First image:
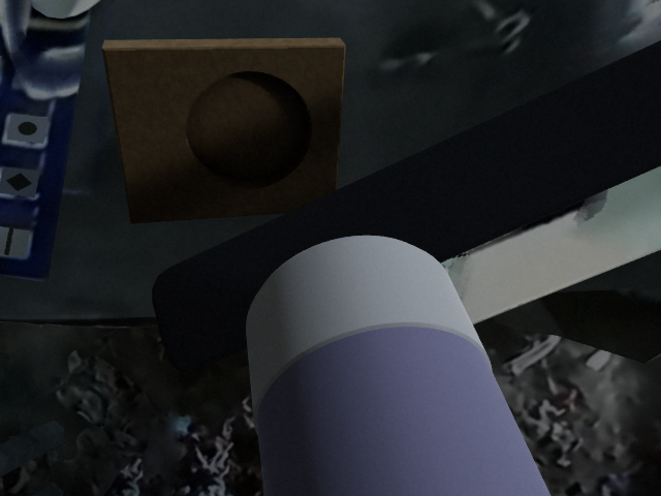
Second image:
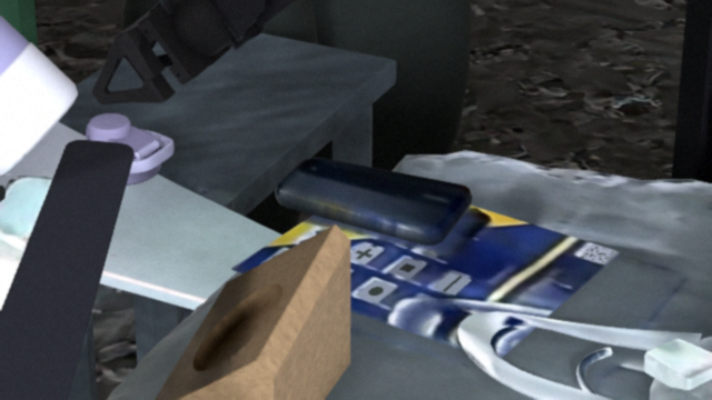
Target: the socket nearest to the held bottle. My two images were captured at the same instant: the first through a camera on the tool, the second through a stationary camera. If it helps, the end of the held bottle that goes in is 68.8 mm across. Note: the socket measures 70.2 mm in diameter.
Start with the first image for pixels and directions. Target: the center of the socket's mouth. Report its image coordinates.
(249, 133)
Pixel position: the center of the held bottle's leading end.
(348, 306)
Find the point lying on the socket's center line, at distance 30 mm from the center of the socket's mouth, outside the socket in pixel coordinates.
(256, 157)
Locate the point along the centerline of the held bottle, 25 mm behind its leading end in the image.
(364, 366)
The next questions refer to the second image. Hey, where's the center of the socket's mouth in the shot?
(237, 327)
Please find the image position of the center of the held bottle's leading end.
(40, 136)
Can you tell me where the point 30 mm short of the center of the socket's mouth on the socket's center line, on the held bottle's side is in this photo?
(203, 291)
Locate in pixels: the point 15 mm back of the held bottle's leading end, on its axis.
(20, 117)
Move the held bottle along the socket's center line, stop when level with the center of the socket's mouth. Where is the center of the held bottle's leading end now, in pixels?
(237, 339)
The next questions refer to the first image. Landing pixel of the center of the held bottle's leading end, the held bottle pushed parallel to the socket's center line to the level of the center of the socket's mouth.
(277, 116)
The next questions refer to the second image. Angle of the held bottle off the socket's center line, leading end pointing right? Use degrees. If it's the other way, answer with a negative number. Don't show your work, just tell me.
+3
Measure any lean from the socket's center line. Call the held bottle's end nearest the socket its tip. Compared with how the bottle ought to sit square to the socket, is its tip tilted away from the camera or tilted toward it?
Toward it
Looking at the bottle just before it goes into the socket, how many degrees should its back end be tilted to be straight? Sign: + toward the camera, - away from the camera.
+5°
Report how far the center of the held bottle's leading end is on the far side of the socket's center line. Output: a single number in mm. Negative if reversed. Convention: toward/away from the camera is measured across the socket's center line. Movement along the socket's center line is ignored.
-18
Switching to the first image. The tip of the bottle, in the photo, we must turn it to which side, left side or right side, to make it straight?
left
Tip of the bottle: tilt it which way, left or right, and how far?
3° to the left
